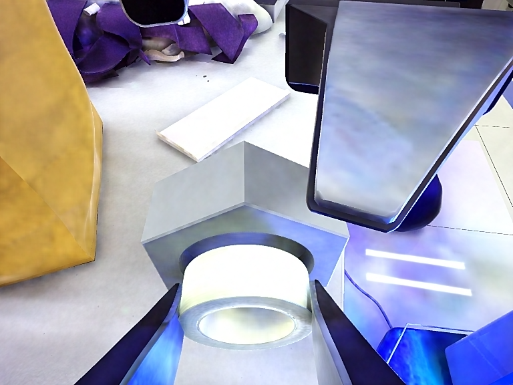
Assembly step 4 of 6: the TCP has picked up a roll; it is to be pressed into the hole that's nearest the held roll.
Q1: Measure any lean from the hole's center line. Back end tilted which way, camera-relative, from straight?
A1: Toward the camera.
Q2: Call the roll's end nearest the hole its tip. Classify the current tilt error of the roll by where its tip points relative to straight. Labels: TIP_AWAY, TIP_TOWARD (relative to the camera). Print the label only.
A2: TIP_AWAY
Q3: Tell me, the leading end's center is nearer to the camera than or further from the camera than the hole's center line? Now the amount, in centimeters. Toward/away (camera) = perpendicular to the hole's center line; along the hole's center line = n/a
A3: 0.07 cm further
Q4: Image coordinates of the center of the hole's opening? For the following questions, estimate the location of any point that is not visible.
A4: (247, 268)
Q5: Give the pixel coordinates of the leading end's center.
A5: (246, 279)
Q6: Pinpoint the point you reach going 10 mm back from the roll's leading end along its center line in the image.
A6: (247, 305)
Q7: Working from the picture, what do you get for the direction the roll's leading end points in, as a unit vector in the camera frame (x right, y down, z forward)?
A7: [-0.03, -0.70, 0.71]
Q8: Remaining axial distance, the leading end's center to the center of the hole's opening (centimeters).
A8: 0.42 cm
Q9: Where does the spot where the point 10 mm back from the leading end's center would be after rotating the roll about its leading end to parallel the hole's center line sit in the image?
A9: (247, 306)
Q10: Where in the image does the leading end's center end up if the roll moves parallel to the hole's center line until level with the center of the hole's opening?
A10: (246, 269)
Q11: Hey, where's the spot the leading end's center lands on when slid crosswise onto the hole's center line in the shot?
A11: (247, 278)
